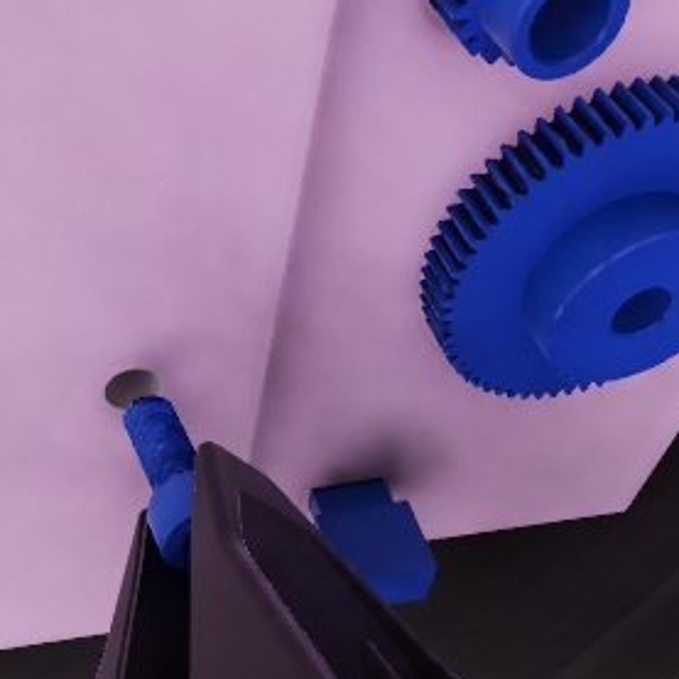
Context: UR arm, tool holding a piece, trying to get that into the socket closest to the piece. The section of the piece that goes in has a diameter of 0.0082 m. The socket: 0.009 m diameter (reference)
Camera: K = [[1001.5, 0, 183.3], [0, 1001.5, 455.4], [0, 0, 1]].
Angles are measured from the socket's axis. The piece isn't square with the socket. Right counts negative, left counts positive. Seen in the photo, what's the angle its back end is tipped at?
-6.7°

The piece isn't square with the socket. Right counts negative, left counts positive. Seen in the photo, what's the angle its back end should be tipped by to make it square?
6.7°

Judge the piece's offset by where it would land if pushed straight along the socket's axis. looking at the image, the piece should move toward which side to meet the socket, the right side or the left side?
the left side

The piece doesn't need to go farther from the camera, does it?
Yes, it does.

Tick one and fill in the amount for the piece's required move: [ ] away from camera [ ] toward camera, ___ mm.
Away from camera, 1.7 mm
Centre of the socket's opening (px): [133, 390]
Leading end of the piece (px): [147, 413]
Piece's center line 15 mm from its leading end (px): [177, 477]
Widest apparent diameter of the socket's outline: 55 px
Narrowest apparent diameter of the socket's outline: 38 px
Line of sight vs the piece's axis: 43.4°
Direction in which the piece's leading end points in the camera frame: [-0.32, -0.65, 0.69]
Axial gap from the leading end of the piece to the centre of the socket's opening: 7.3 mm
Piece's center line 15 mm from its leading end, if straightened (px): [167, 486]
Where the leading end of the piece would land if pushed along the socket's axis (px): [138, 381]
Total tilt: 8.6°
